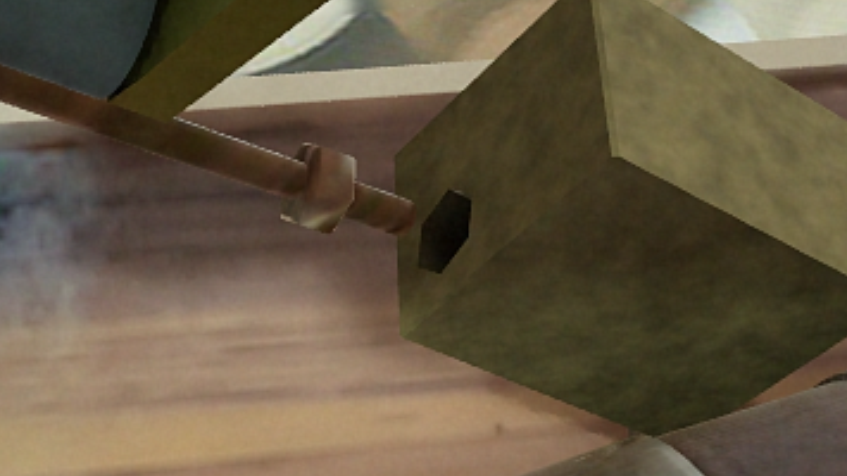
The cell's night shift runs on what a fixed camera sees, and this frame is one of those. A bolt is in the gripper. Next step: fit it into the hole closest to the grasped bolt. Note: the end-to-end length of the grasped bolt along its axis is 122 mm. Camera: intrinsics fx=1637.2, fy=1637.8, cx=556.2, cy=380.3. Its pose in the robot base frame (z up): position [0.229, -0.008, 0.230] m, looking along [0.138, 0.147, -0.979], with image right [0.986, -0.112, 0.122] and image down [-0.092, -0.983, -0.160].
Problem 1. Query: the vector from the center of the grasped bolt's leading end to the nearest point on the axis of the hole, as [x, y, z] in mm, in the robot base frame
[2.4, -2.2, 5.1]
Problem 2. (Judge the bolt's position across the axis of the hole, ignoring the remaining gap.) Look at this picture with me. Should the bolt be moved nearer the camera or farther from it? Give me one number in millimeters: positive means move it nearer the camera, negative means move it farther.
+6.1 mm
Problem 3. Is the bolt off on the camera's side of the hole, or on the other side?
the other side
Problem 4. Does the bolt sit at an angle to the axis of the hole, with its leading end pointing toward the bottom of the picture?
no
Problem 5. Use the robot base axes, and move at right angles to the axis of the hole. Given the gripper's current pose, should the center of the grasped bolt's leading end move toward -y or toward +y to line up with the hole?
-y
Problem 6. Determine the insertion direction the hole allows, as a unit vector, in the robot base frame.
[0.80, -0.31, -0.51]
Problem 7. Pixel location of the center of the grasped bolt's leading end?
(406, 219)
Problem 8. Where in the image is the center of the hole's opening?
(444, 231)
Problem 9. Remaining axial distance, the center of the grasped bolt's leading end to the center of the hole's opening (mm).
2.1 mm
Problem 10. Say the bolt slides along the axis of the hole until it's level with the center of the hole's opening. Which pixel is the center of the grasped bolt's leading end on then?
(420, 225)
